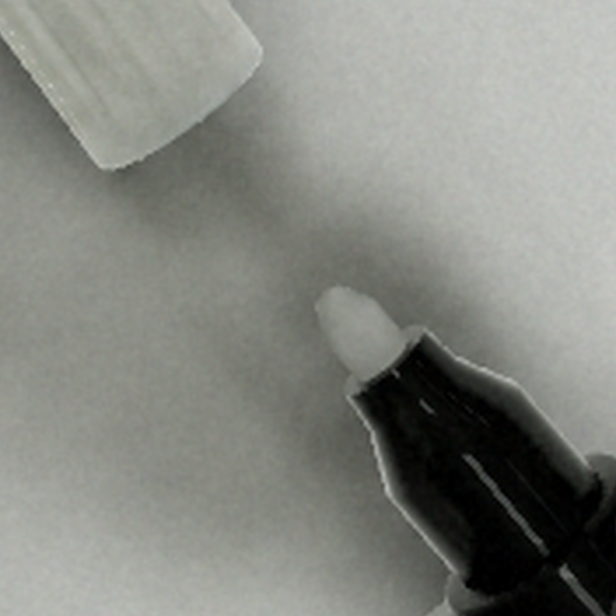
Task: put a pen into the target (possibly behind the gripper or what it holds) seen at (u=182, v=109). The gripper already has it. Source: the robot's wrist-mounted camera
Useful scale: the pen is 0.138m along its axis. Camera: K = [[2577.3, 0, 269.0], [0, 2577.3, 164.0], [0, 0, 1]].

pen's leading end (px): [323, 290]
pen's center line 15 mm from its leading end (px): [472, 461]
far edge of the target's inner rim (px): [172, 96]
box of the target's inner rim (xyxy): [111, 56, 253, 164]
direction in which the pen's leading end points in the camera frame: [-0.64, -0.74, -0.18]
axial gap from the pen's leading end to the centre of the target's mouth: 12.8 mm
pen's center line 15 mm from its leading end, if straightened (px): [454, 470]
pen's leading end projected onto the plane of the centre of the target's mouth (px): [206, 130]
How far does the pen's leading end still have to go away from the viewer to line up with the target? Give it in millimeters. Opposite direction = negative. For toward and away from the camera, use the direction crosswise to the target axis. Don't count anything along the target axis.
9.9
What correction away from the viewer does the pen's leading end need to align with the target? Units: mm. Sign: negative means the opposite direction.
9.9
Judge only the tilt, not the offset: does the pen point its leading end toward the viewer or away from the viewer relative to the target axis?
away
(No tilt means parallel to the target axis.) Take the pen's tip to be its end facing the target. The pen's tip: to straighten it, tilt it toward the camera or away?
Toward, by 3°.
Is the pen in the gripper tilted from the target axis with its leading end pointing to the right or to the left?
left
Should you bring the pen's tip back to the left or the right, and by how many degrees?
The right, 5°
